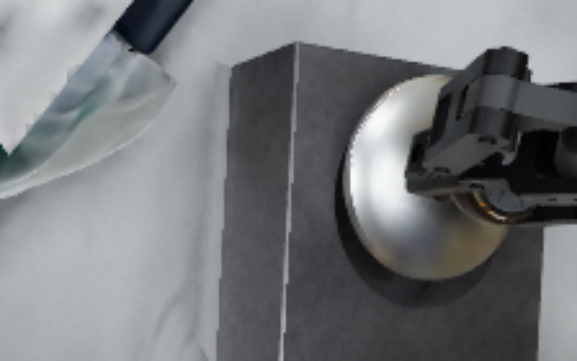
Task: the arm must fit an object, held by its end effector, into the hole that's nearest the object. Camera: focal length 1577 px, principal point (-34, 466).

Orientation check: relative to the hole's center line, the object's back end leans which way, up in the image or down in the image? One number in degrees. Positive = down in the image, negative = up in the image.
3

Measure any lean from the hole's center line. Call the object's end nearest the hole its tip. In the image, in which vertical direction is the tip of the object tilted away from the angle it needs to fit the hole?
Up

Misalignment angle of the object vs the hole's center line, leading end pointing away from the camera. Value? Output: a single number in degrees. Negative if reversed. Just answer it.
6

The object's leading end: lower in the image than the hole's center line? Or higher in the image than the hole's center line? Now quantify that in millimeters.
higher, 8 mm

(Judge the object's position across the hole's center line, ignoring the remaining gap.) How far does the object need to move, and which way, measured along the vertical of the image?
8 mm toward the bottom
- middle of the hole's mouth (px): (421, 205)
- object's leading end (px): (432, 179)
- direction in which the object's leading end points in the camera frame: [-0.30, -0.11, 0.95]
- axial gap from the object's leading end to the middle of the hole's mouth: 9 mm
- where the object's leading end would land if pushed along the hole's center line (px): (415, 182)
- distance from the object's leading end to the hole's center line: 9 mm
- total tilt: 7°
